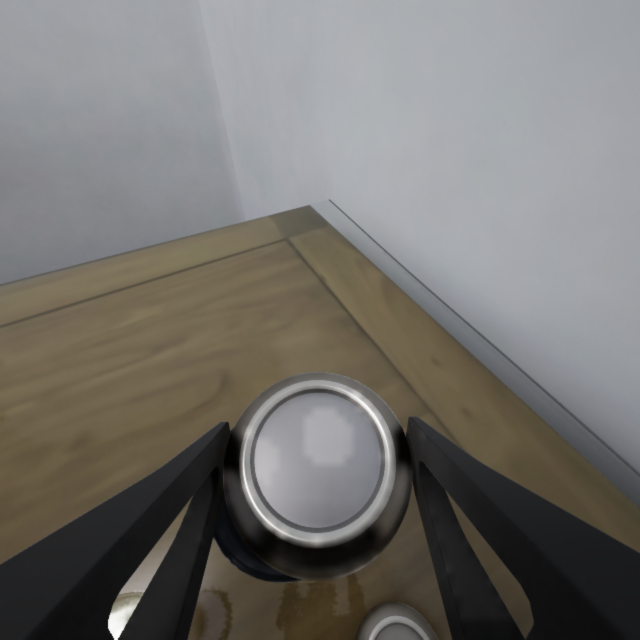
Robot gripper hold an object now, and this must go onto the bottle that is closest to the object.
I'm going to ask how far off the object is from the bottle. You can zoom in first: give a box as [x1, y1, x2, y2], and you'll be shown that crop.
[80, 290, 430, 640]
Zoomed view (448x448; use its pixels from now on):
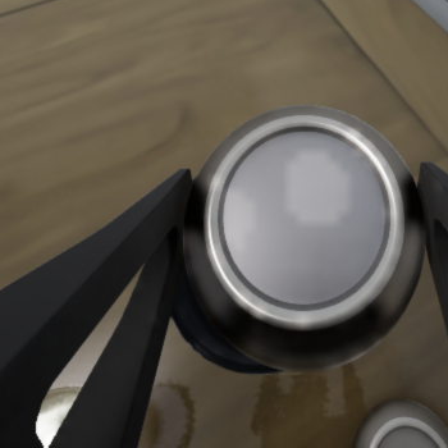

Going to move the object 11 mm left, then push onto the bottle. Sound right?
No. Tilt the object's top 4 degrees farther from the camera, pivoting on its lower end. Then make that move, and guide it straight on.

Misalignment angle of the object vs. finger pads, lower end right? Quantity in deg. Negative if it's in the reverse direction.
0

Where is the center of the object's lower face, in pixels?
[304, 218]

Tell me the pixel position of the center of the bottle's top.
[266, 236]

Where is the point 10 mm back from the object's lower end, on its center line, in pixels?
[304, 208]

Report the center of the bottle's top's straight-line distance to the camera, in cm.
12.3 cm

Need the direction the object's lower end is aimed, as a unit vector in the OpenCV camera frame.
[0.00, 0.62, 0.79]

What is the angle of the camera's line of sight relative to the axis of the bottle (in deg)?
16

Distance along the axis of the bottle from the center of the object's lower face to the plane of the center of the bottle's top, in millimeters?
7 mm

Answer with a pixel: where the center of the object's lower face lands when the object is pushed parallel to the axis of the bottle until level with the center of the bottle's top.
[304, 225]

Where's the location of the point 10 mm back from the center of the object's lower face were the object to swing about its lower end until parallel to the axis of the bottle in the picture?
[303, 206]
